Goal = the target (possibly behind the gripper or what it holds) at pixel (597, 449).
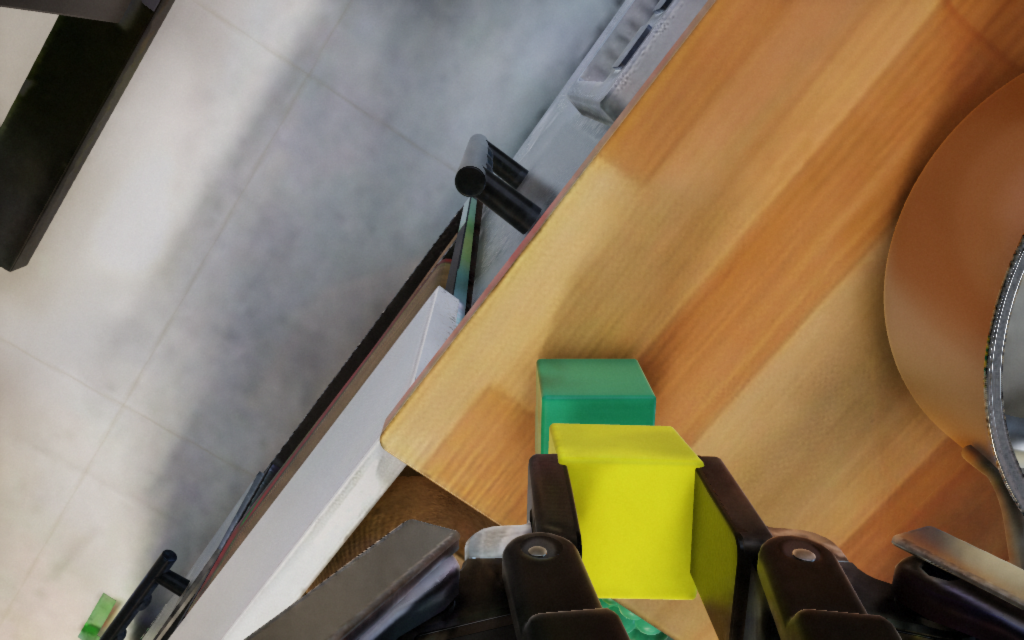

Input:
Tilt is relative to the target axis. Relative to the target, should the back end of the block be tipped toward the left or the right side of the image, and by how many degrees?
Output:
Toward the left side, 3 degrees
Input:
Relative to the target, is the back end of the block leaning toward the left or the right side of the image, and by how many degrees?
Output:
Toward the right side, 3 degrees
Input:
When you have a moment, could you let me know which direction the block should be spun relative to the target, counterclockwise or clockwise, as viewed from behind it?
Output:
Counterclockwise
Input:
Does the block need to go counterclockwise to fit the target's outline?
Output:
Yes
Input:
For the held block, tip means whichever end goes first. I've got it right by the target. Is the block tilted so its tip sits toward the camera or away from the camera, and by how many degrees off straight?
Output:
Tip away from the camera, 10°
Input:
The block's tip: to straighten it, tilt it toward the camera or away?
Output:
Toward, by 10°.
